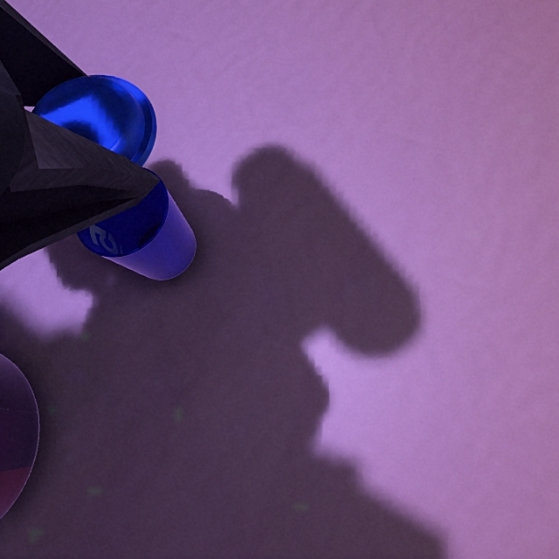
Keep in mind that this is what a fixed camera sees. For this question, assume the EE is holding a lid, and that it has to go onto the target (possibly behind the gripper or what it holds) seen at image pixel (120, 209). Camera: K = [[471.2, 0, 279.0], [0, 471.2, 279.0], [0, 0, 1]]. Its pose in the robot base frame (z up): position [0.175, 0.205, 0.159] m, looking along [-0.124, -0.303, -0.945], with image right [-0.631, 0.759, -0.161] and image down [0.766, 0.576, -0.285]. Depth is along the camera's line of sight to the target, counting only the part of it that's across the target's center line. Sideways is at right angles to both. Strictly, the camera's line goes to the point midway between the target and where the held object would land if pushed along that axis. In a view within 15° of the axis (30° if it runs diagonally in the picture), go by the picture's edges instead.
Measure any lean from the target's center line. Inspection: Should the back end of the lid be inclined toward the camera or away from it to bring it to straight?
The back end should be inclined 3.6° away from the camera.
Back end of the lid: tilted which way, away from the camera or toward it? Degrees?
Toward the camera, 3.6°
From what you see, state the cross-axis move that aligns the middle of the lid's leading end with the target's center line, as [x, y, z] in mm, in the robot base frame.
[10.1, 10.0, 0.0]
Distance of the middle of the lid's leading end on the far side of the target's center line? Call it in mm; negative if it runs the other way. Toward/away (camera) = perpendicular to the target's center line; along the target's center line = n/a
10.9
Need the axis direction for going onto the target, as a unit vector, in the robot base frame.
[0.00, 0.00, -1.00]
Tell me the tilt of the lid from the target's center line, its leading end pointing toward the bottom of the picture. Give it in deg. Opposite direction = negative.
3.2
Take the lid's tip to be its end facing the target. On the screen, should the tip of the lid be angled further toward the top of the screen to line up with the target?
Yes
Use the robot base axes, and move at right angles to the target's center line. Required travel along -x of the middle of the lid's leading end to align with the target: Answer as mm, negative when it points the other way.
-10.1
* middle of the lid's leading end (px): (91, 137)
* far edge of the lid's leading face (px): (51, 98)
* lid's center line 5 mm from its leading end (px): (83, 126)
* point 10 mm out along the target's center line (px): (104, 194)
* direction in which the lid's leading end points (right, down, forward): [0.08, 0.28, 0.96]
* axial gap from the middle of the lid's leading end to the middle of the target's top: 17.5 mm
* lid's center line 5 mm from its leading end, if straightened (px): (81, 126)
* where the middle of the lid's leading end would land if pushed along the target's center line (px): (121, 168)
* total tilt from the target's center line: 4.8 degrees
